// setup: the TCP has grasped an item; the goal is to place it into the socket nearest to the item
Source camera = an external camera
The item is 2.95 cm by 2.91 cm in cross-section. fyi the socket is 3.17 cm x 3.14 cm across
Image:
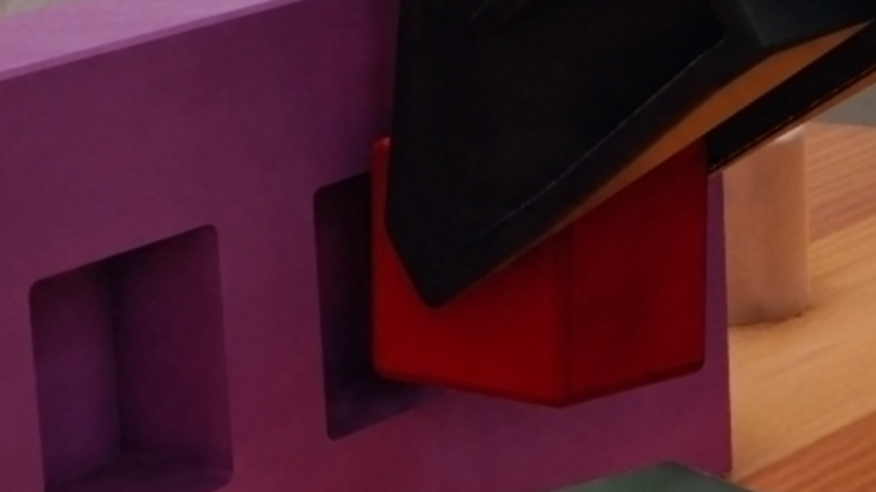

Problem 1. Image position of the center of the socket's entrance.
(400, 287)

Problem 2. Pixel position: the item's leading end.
(443, 243)

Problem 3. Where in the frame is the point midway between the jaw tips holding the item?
(483, 235)

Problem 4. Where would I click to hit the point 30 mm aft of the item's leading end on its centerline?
(639, 269)

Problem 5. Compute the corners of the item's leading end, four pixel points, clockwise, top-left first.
(366, 138), (517, 114), (516, 341), (367, 377)

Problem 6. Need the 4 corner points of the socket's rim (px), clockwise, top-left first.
(312, 189), (471, 137), (483, 379), (327, 443)

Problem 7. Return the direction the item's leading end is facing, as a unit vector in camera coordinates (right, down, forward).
[-0.75, -0.11, 0.66]

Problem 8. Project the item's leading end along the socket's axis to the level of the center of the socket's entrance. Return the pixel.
(424, 240)

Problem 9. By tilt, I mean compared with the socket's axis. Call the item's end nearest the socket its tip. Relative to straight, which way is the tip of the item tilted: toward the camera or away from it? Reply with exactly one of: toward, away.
away

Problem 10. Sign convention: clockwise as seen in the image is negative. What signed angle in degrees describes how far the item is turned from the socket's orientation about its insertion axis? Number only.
-5

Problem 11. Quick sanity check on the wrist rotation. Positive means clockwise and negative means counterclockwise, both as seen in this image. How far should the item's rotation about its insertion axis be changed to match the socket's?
-5°

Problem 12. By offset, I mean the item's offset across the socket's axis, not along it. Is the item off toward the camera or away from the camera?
away from the camera

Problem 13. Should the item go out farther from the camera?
No

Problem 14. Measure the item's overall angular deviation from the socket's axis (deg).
2°
